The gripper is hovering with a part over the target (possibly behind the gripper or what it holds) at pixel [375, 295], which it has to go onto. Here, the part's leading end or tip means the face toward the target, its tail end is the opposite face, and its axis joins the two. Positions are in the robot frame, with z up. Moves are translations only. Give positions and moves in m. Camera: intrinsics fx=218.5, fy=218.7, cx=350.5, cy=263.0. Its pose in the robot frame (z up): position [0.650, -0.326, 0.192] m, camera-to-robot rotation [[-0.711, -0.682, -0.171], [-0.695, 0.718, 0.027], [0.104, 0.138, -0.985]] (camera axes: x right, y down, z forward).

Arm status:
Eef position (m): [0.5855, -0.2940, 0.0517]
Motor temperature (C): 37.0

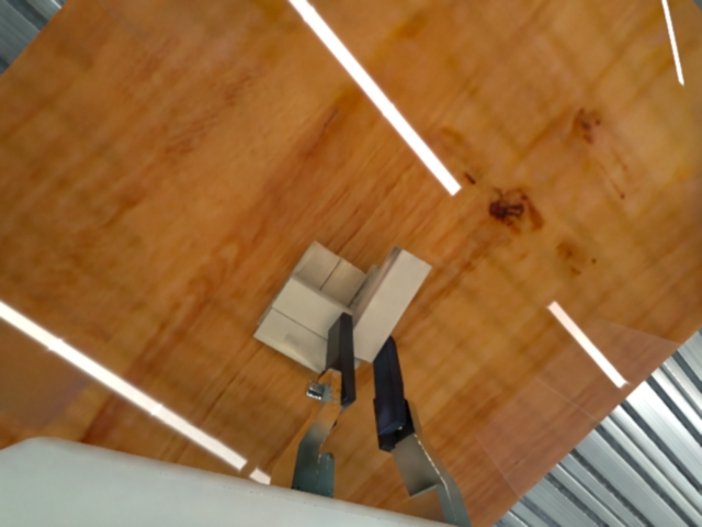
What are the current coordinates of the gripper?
[0.5855, -0.2940, 0.0517]

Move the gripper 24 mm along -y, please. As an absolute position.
[0.5855, -0.3180, 0.0517]
